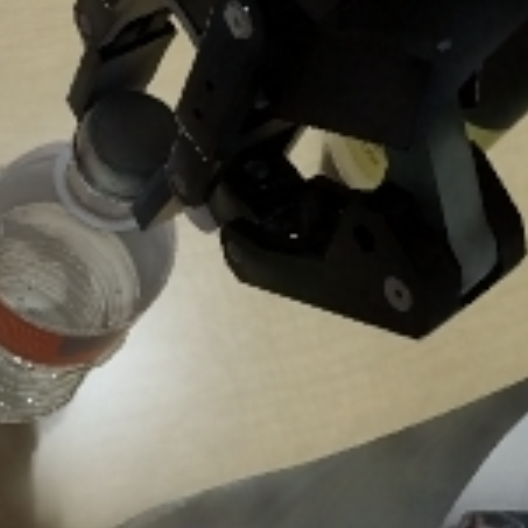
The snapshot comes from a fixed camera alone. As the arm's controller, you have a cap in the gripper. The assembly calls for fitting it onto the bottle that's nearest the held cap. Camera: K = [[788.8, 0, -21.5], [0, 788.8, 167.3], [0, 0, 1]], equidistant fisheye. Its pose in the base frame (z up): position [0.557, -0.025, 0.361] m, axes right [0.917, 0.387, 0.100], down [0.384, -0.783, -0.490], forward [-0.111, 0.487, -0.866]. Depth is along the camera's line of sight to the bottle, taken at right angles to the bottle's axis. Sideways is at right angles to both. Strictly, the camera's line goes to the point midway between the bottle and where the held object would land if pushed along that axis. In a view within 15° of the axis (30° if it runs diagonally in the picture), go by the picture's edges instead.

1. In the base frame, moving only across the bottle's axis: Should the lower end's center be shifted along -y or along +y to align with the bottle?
-y
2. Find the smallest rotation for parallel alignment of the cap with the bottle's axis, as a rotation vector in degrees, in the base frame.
[-9, 0, 0]
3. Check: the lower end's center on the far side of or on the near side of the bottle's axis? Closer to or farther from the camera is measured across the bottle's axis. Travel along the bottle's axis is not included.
Far side
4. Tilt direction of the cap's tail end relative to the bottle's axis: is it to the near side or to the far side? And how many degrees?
9 deg to the near side
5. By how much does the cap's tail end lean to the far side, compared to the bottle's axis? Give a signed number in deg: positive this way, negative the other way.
-9
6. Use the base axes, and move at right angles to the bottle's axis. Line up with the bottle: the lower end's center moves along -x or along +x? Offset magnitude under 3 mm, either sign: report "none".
none
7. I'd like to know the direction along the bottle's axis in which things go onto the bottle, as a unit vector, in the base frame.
[0.00, 0.00, -1.00]
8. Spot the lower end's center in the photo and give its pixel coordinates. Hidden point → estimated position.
(127, 150)
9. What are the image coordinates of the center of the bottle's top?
(117, 163)
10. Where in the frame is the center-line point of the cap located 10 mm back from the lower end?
(135, 136)
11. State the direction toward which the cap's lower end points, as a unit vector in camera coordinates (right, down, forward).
[-0.03, 0.36, 0.93]
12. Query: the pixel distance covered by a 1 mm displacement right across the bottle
3.7
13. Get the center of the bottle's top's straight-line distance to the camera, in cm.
21.2 cm
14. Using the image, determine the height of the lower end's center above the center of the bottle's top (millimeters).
3.0
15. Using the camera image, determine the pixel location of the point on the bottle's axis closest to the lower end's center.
(120, 157)
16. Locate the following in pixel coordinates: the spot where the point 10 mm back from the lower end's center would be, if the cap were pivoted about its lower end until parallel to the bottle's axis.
(137, 131)
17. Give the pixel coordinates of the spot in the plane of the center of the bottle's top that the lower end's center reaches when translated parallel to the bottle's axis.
(124, 156)
